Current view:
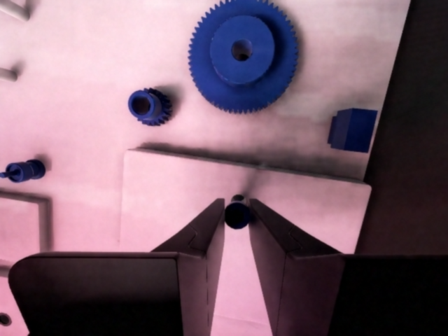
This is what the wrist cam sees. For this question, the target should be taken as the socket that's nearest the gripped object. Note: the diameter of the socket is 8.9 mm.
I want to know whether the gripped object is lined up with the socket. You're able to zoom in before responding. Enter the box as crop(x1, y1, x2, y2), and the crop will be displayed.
crop(190, 160, 290, 260)
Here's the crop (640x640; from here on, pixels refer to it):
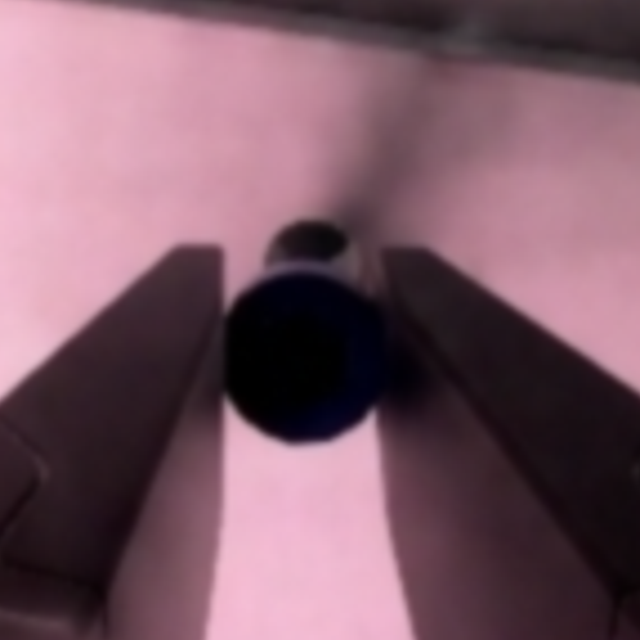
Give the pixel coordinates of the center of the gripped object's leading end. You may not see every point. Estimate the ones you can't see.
(306, 297)
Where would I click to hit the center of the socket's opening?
(311, 265)
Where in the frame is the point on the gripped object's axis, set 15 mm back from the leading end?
(305, 324)
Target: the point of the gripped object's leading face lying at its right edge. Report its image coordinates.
(350, 300)
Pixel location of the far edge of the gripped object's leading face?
(304, 342)
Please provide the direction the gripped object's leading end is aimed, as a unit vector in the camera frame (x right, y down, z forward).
[0.07, 0.04, 1.00]
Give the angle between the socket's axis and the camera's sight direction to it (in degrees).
19
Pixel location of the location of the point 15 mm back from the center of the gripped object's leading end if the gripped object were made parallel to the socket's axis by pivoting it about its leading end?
(303, 360)
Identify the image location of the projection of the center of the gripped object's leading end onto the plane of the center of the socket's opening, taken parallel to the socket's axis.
(306, 290)
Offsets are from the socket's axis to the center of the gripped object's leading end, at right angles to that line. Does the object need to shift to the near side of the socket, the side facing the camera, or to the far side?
near
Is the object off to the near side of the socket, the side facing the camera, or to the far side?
far
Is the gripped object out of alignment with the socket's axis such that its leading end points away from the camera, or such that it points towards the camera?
Away
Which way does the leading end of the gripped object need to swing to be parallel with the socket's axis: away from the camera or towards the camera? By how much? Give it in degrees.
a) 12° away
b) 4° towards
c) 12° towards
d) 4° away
c
